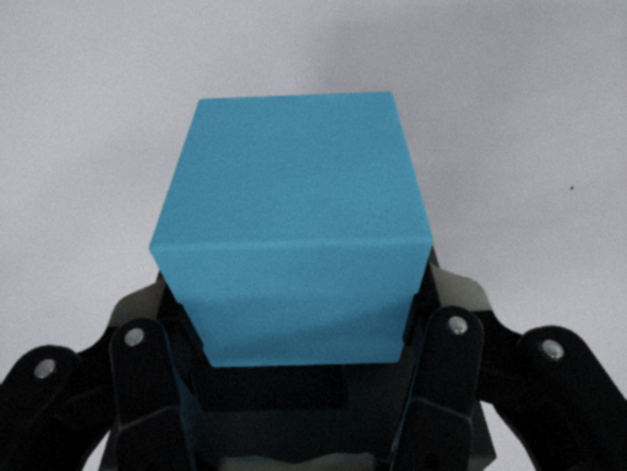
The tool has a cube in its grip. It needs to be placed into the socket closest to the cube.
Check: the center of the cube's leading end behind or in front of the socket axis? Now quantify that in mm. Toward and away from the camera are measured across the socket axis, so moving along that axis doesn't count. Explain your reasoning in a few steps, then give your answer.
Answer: Leading end at [305, 286], socket at [257, 322]
Gap along the axis ≈ 11.2 mm
Pushed straight in, it lands at [306, 303]
Its miss has a component of 10.3 px away from the viewer
Scale that way ≈ 2.24 px/mm
Offset = 10.3 / 2.24 = 4.6 mm
Final answer: Behind, 4.6 mm
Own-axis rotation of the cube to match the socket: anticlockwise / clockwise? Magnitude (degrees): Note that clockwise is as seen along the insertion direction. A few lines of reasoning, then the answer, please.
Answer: Across its leading end, its midline runs from [224, 289] to [386, 284]
Matched to the socket, that would run from [223, 290] to [386, 283]
So it's rolled about 1° clockwise
Final answer: Anticlockwise, 1 degree
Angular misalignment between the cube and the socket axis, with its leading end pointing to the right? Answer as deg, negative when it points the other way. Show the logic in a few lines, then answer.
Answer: Leading end at [305, 286]
50 mm back along its center line: [295, 183]
If it were straight, that would be at [297, 180]
The difference has a component of 2.3 px to the left
At about 3.61 px/mm, that's 2.3 / 3.61 = 0.6 mm
Its back end leans asin(0.6 / 50) = 1° that way, so its leading end points to the right
Final answer: 1
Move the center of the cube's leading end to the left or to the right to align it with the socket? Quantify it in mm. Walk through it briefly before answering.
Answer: Leading end at [305, 286], socket at [257, 322]
Gap along the axis ≈ 11.2 mm
Pushed straight in, it lands at [306, 303]
Its miss has a component of 51.0 px to the right
Scale that way ≈ 2.63 px/mm
Offset = 51.0 / 2.63 = 19.4 mm
Final answer: Left, 19.4 mm
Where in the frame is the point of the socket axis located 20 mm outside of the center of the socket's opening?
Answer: [249, 292]
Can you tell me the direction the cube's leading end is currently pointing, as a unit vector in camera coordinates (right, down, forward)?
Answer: [0.04, 0.66, 0.75]
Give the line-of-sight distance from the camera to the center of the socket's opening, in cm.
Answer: 15.5 cm
